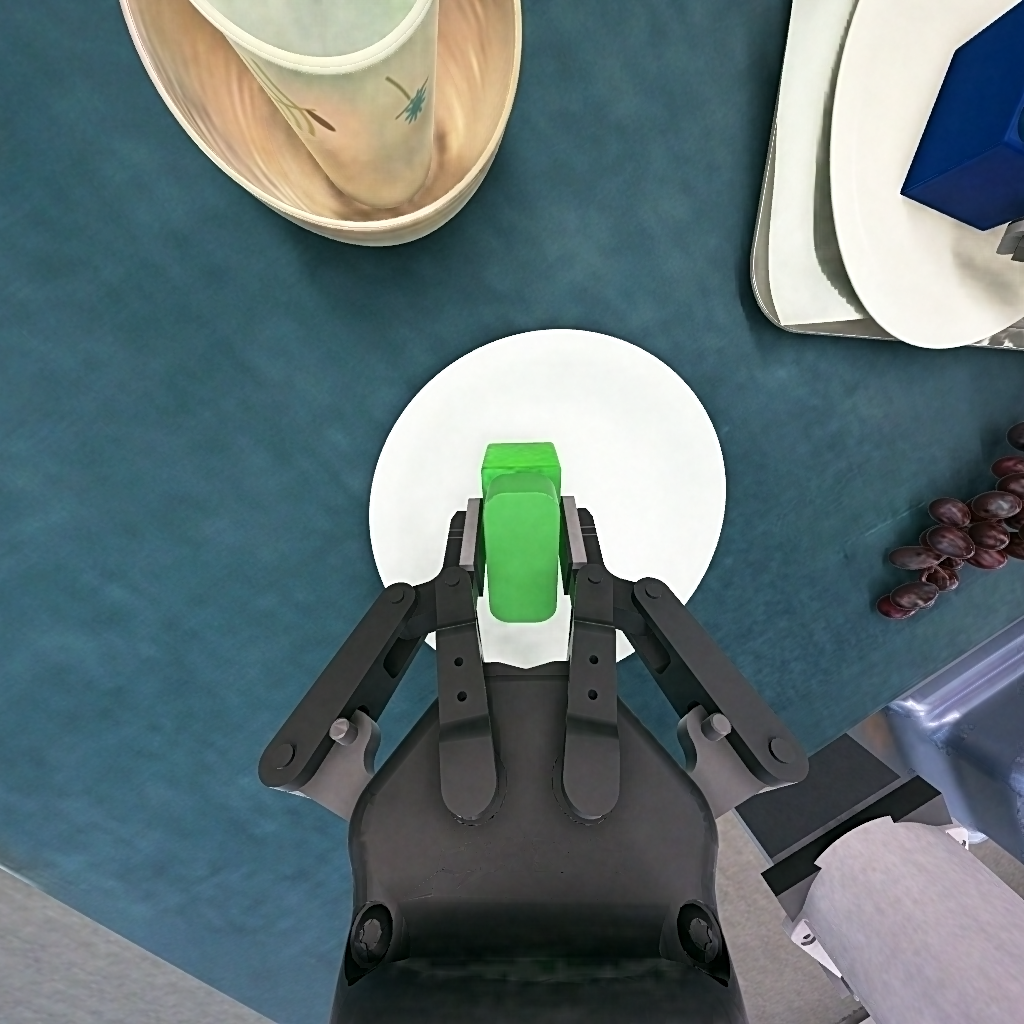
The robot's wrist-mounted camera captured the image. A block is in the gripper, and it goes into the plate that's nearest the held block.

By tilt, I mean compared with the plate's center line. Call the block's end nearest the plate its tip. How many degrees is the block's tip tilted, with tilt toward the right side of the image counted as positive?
8°
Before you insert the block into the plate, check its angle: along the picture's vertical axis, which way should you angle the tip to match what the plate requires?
Down
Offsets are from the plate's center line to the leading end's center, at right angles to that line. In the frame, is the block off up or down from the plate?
up
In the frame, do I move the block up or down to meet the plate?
down
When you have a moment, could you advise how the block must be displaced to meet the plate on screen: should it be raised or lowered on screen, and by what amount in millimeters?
Lowered, 17.2 mm
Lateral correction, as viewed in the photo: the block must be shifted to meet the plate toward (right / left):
Right
